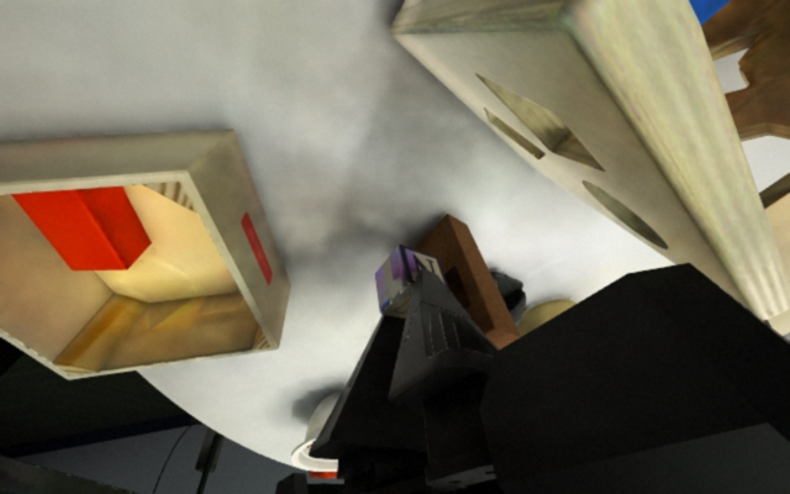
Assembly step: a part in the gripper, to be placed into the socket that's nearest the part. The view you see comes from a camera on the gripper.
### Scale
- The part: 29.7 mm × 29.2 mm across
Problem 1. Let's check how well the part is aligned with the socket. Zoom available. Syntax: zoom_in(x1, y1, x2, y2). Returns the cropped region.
zoom_in(360, 210, 500, 350)
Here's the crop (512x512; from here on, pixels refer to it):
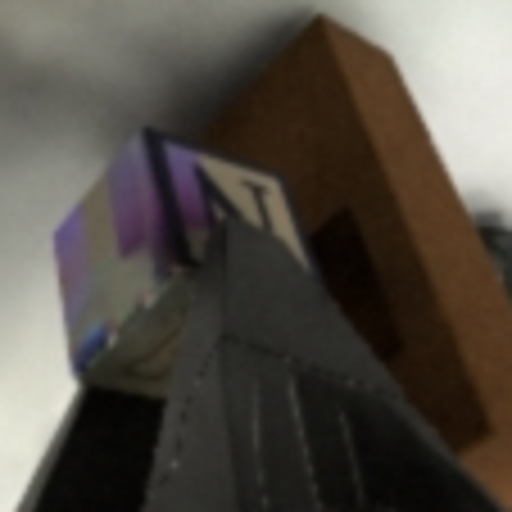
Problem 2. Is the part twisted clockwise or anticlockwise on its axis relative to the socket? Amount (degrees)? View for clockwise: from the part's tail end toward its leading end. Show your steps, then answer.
Across its leading end, its midline runs from [237, 224] to [280, 367]
Matched to the socket, that would run from [237, 225] to [280, 367]
So it's rolled about 0°
=> 0°
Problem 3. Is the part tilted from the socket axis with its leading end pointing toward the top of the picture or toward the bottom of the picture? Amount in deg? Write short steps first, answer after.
Leading end at [257, 291]
30 mm back along its center line: [105, 250]
If it were straight, that would be at [110, 234]
The difference has a component of 17.0 px toward the bottom of the picture
At about 6.57 px/mm, that's 17.0 / 6.57 = 2.6 mm
Its tail end leans asin(2.6 / 30) = 5° that way, so its leading end points toward the top of the picture
=> Up, 5°
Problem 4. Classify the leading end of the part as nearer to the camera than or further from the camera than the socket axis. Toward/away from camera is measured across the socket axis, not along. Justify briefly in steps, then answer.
Leading end at [257, 291], socket at [309, 323]
Gap along the axis ≈ 16.2 mm
Pushed straight in, it lands at [326, 318]
Its miss has a component of 14.7 px nearer to the camera
Scale that way ≈ 3.86 px/mm
Offset = 14.7 / 3.86 = 3.8 mm
=> Nearer
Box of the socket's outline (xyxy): [234, 200, 404, 449]
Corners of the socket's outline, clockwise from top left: [234, 300], [349, 200], [404, 350], [268, 449]
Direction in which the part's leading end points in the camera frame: [0.84, 0.28, 0.47]
